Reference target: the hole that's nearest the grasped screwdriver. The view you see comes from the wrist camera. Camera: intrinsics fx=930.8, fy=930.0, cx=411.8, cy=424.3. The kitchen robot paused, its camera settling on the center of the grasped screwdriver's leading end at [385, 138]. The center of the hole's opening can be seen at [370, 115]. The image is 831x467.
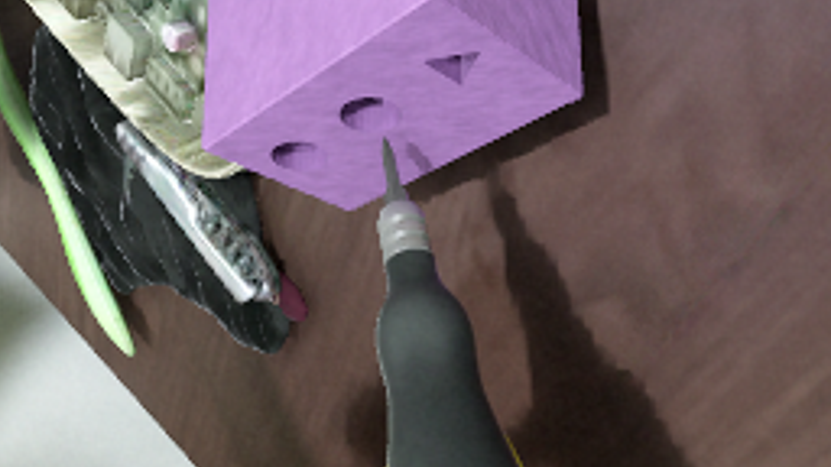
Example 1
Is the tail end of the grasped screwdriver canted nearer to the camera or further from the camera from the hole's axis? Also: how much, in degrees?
10 degrees nearer
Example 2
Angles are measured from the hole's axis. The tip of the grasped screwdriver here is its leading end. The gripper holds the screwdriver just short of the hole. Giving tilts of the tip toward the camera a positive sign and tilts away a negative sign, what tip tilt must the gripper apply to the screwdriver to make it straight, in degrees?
+10°
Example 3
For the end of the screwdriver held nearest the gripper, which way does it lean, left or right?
right
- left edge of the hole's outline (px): [339, 115]
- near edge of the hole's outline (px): [370, 97]
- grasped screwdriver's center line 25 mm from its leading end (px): [409, 263]
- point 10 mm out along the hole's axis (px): [370, 169]
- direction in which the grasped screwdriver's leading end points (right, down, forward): [-0.17, -0.90, 0.39]
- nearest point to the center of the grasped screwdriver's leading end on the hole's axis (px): [370, 140]
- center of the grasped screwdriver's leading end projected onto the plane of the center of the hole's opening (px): [384, 113]
